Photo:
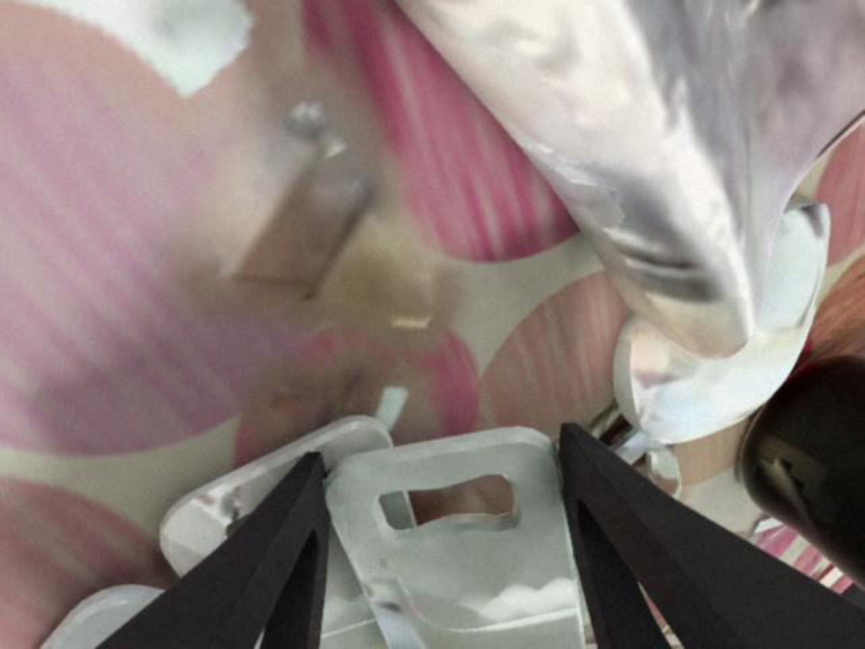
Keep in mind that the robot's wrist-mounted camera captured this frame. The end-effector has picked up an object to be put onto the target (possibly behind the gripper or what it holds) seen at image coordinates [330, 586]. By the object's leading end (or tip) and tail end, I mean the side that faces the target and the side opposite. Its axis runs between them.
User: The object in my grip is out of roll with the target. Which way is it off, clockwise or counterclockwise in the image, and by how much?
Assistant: Counterclockwise, by 2°.
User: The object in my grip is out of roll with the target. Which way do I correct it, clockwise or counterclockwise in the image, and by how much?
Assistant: Clockwise, by 2°.
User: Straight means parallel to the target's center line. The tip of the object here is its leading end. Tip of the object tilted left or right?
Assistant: Right
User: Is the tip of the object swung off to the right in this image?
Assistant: Yes.
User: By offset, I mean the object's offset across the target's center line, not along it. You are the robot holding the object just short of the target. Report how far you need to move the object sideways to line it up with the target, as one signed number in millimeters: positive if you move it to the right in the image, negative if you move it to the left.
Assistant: -29 mm
